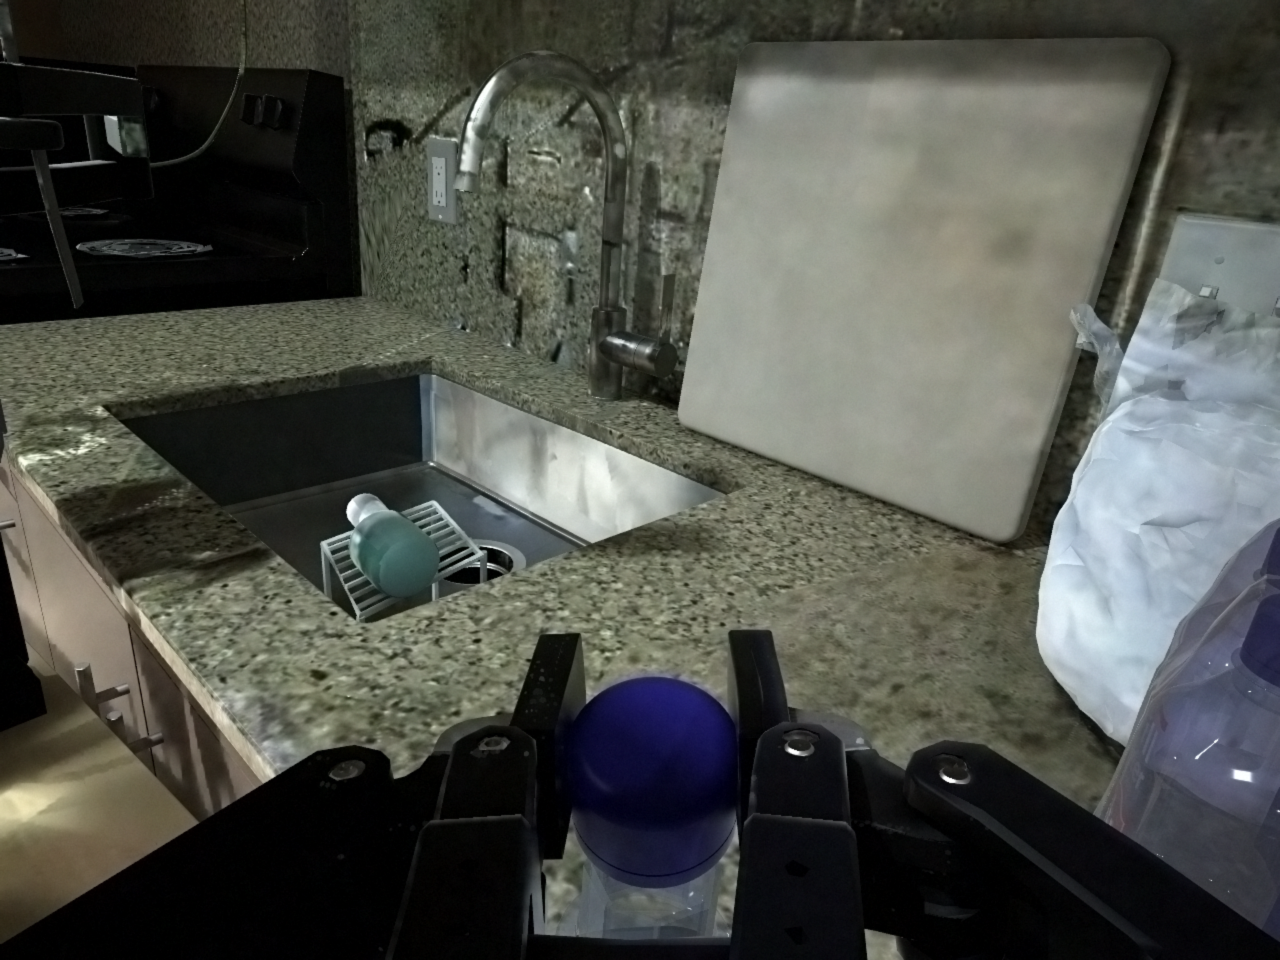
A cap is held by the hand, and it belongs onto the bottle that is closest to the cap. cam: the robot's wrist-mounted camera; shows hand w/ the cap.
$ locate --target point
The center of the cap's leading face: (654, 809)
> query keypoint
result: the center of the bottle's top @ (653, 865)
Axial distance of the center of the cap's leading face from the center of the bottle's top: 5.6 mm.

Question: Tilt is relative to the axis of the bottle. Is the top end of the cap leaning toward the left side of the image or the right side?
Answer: Left side
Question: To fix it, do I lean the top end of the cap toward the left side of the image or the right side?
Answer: Right side
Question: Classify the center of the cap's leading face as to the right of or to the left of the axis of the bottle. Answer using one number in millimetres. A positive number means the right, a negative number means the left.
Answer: -1
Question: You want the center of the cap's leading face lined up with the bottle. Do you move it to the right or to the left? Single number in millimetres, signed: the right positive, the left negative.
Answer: 1
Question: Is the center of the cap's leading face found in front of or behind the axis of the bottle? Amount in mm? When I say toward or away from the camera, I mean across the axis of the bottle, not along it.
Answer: 7 mm behind
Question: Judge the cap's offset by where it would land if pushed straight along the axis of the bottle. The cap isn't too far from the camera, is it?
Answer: Yes, it is.
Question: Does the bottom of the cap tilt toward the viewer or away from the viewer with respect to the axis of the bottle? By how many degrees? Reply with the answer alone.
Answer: 14° away
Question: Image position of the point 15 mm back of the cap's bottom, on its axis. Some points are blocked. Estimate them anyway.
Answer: (653, 757)
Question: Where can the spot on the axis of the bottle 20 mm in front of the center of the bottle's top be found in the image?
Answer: (663, 773)
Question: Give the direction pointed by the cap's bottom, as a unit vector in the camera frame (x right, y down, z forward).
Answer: [0.02, 0.81, 0.59]
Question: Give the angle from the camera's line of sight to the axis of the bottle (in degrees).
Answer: 43
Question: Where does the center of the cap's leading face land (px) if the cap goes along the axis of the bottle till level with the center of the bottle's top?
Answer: (652, 833)
